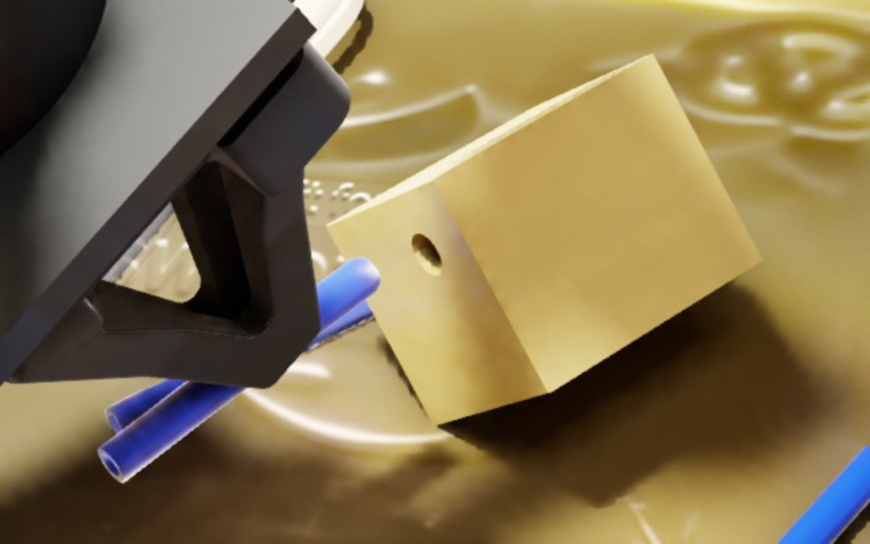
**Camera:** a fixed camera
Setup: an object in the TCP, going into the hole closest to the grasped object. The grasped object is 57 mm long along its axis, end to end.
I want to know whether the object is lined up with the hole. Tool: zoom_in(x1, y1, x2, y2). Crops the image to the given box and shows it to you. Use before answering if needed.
zoom_in(300, 170, 470, 340)
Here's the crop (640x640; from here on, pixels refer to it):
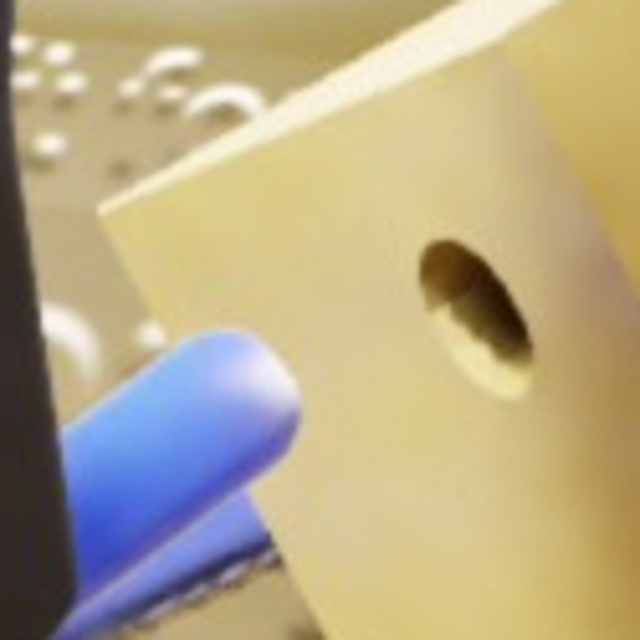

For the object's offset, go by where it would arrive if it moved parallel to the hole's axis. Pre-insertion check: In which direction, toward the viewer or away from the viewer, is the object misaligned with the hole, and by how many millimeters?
Toward the viewer, 1.3 mm

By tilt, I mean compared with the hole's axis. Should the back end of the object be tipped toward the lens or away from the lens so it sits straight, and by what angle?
Toward the lens, 7°

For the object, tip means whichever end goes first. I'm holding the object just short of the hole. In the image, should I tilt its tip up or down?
Down

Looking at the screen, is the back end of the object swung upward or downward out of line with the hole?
downward
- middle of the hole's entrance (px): (476,318)
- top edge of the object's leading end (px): (227,313)
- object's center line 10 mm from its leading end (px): (102,499)
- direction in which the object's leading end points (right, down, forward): [0.74, -0.57, 0.36]
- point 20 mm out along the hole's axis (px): (133,518)
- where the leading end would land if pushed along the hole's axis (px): (459,262)
